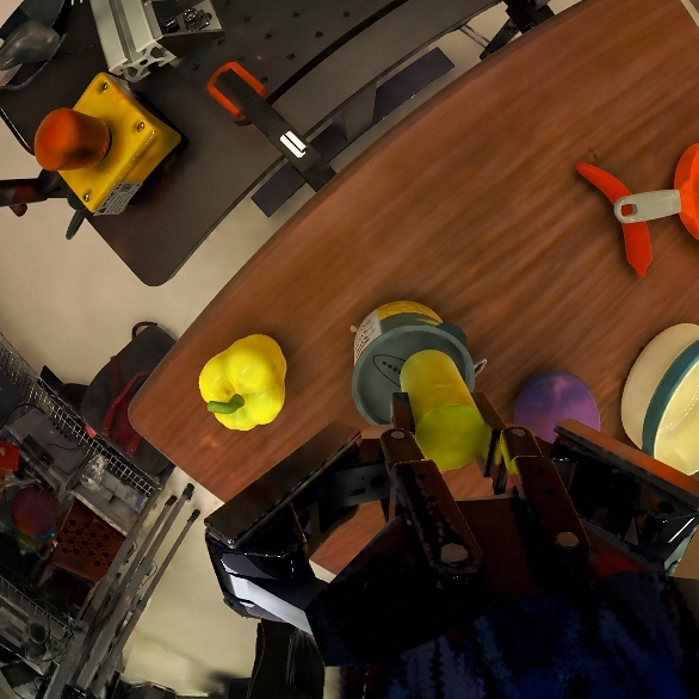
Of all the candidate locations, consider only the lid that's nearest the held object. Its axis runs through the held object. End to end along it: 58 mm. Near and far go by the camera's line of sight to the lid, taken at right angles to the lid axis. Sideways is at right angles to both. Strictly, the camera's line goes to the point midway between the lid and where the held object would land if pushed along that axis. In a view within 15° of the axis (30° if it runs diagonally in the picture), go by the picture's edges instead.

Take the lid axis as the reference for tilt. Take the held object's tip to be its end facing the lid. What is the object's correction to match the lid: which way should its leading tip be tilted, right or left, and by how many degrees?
Left, 2 degrees
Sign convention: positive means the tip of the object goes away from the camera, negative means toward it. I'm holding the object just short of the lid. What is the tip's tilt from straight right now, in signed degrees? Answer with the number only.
2
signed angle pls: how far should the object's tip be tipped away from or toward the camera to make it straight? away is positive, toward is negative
-2°
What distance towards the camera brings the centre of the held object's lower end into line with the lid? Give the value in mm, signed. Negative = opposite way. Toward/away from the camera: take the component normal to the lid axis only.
-3.8
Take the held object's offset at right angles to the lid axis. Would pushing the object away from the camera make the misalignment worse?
No
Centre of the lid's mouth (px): [414, 385]
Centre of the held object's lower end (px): [428, 376]
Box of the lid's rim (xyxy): [358, 331, 469, 432]
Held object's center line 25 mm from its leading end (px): [436, 399]
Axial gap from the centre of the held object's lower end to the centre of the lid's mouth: 3.5 mm
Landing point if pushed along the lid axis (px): [427, 373]
